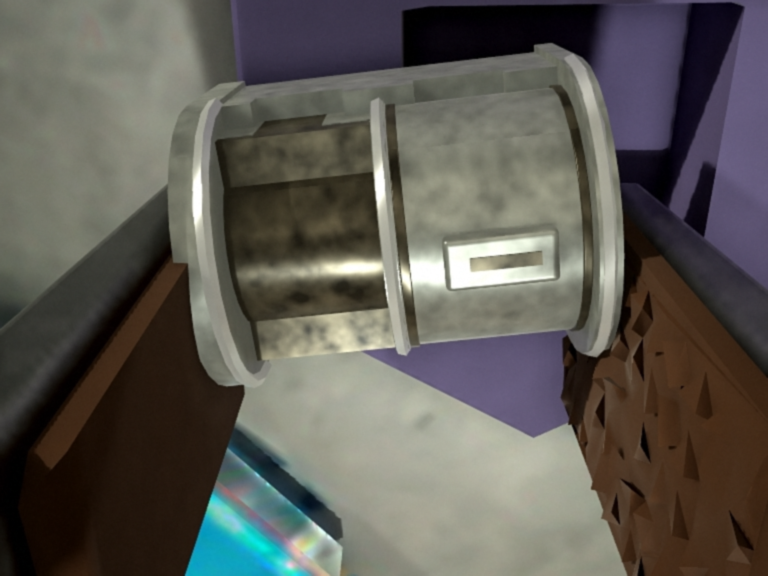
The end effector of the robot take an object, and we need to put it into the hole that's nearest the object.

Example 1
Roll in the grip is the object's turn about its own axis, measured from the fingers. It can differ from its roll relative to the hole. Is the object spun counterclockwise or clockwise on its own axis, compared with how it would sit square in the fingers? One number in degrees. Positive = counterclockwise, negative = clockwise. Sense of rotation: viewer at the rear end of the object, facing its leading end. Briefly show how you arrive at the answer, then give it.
Across its leading end, its midline runs from (241, 204) to (556, 170)
Square in the fingers, that would run from (239, 185) to (555, 189)
So it's rolled about 7° counterclockwise
Final answer: 7
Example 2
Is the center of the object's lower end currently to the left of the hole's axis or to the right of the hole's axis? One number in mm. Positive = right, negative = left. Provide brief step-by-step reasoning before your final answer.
Leading end at (397, 187), hole at (560, 137)
Gap along the axis ≈ 5.1 mm
Pushed straight in, it lands at (398, 174)
Its miss has a component of 166.4 px left
Scale that way ≈ 8.44 px/mm
Offset = 166.4 / 8.44 = 19.7 mm
Final answer: -19.7
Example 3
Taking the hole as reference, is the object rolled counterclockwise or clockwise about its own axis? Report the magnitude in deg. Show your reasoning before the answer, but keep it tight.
Across its leading end, its midline runs from (241, 204) to (556, 170)
Matched to the hole, that would run from (239, 188) to (556, 186)
So it's rolled about 6° counterclockwise
Final answer: counterclockwise, 6°
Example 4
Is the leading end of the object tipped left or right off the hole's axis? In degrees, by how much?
left, 2°
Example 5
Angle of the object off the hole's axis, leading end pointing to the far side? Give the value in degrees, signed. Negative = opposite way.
3
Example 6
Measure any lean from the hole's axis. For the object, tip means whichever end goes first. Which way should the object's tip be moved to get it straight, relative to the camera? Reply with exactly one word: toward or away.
toward
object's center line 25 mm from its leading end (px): (398, 261)
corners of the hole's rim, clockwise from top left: (401, 4), (745, 2), (701, 254), (401, 253)
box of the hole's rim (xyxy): [401, 2, 745, 254]
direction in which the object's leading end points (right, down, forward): [0.01, -0.37, 0.93]
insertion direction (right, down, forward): [0.03, -0.44, 0.90]
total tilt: 4°
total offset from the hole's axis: 19.7 mm
